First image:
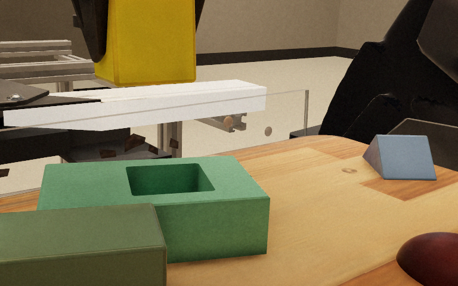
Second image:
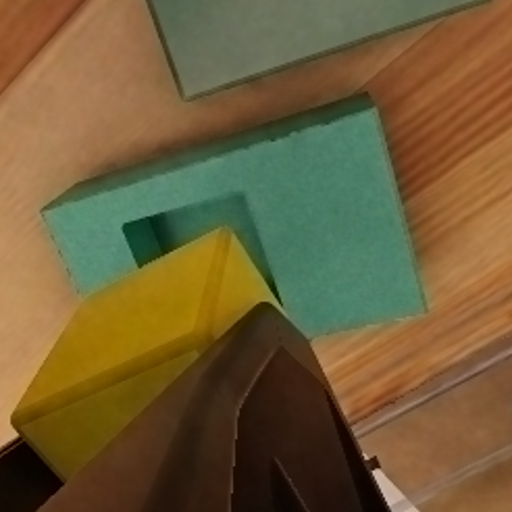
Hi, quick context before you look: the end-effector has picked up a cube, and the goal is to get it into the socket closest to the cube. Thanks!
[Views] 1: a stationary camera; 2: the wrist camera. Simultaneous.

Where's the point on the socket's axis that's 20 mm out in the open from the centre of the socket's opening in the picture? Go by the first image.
[168, 128]
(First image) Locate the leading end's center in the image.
[144, 80]
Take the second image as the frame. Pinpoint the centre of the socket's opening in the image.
[203, 268]
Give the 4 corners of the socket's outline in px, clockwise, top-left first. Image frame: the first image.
[125, 166], [198, 163], [216, 190], [132, 196]
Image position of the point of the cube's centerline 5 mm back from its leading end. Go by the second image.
[197, 348]
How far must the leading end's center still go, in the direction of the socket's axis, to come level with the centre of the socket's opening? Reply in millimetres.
40 mm
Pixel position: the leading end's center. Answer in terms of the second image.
[201, 329]
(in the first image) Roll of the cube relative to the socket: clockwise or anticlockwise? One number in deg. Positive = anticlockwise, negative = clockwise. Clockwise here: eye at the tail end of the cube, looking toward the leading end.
11.6
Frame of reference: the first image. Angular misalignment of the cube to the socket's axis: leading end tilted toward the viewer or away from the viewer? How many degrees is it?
3.7° toward
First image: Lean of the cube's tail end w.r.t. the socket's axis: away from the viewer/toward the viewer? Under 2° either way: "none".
Away
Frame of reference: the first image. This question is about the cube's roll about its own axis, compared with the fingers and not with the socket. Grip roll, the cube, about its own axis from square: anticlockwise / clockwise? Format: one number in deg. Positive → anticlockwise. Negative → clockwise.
-2.6
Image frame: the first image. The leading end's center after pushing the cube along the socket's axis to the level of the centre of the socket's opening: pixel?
[144, 184]
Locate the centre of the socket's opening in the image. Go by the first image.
[168, 178]
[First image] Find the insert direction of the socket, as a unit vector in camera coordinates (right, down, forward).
[-0.04, 0.96, 0.28]
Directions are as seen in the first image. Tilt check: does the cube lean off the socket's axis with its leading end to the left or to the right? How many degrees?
2.0° right
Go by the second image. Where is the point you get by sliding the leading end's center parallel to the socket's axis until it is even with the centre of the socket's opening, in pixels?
[234, 238]
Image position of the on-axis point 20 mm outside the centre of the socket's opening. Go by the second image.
[184, 310]
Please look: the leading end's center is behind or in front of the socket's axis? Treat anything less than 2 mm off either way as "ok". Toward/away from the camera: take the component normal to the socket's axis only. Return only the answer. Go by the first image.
In front
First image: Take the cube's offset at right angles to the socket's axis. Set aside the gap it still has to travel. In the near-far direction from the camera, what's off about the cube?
It's too near the camera.
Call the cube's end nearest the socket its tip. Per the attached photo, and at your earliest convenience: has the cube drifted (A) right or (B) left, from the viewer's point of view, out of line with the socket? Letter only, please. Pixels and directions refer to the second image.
A
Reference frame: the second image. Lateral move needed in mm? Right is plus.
-4 mm
